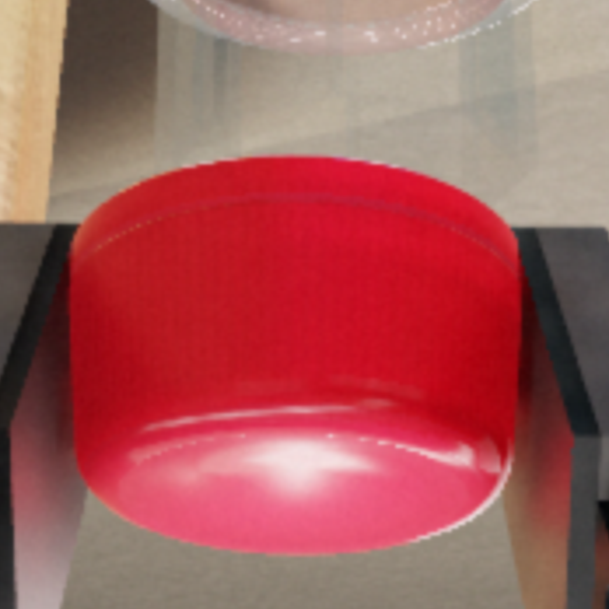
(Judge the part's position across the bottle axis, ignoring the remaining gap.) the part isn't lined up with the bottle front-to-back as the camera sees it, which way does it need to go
forward, toward the camera

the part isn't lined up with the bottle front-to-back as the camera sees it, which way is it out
back, away from the camera

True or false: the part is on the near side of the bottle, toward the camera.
False

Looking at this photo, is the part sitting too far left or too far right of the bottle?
It's sitting too far left.

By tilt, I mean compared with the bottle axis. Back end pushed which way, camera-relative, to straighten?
Away from the camera.
